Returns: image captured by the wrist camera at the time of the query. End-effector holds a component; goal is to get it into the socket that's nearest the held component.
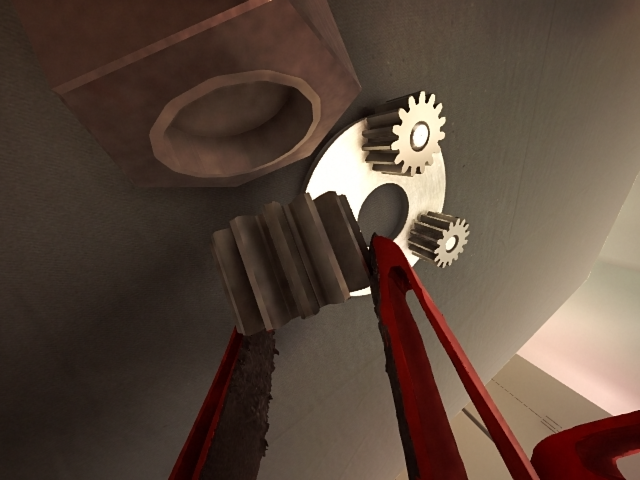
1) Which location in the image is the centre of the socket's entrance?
(247, 140)

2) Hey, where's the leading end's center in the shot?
(282, 222)

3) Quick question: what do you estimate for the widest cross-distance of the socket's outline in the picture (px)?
153 px

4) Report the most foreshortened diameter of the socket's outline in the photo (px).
86 px

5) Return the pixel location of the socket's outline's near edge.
(224, 85)

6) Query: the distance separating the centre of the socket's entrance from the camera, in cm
7.4 cm

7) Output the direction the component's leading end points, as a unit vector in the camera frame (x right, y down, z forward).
[-0.36, -0.93, 0.11]

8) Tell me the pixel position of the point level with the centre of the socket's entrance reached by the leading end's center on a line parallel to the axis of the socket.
(247, 140)

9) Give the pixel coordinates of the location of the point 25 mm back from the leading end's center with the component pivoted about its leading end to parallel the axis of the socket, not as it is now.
(312, 296)

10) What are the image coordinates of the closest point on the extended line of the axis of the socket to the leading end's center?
(282, 222)

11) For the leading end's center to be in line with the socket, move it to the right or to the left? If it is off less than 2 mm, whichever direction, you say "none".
none

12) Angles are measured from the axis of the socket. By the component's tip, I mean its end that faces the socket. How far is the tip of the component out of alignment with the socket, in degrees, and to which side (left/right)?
2 degrees, right

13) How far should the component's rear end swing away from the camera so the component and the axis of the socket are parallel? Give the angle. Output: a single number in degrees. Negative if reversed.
+8

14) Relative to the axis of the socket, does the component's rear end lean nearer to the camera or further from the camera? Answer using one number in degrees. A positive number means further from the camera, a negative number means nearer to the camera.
-8
